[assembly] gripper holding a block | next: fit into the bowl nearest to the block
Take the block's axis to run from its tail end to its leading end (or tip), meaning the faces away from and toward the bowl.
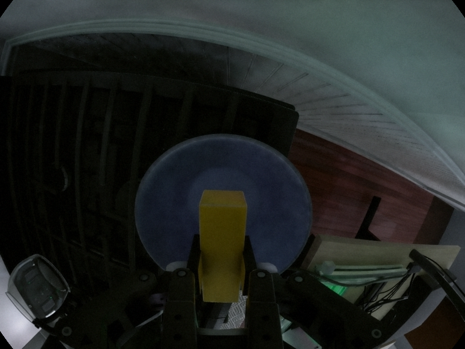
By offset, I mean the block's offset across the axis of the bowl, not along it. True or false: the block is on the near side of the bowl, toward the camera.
True

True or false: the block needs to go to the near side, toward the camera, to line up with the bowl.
False
